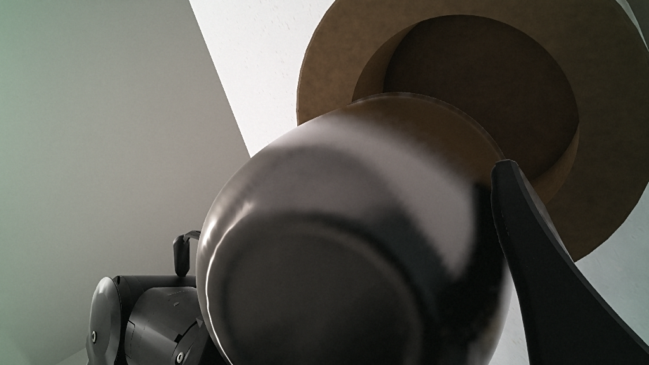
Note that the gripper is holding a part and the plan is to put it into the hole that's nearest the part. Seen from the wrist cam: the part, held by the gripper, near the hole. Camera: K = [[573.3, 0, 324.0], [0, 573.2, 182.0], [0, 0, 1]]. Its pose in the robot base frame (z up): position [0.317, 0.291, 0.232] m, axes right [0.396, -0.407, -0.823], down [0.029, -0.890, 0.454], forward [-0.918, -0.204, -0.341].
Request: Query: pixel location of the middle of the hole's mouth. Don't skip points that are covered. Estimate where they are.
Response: (455, 131)

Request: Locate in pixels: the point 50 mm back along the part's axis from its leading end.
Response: (350, 273)

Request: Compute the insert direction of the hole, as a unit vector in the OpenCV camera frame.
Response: [0.40, -0.38, 0.84]

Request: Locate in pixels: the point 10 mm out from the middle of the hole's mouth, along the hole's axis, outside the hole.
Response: (448, 141)

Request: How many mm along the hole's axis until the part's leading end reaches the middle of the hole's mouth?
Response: 23.7 mm

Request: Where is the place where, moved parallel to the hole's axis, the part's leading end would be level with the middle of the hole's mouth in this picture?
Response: (420, 174)

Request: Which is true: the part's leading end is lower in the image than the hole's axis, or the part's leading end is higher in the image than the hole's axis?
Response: lower

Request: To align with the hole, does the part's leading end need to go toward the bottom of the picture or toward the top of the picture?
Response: up

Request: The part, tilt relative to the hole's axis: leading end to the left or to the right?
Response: left

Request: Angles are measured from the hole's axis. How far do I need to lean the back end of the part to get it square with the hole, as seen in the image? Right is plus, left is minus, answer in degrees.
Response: -3°

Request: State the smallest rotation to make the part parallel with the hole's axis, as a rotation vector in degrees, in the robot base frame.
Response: [2, -4, -2]

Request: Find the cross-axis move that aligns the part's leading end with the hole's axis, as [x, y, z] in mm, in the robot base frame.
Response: [13.5, 10.8, -10.6]

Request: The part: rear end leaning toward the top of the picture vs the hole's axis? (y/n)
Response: yes

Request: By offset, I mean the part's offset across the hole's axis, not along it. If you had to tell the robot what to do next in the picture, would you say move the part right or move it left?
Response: I'd say move it right.

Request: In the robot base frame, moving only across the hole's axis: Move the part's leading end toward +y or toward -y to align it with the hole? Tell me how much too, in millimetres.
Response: +y, 10.8 mm
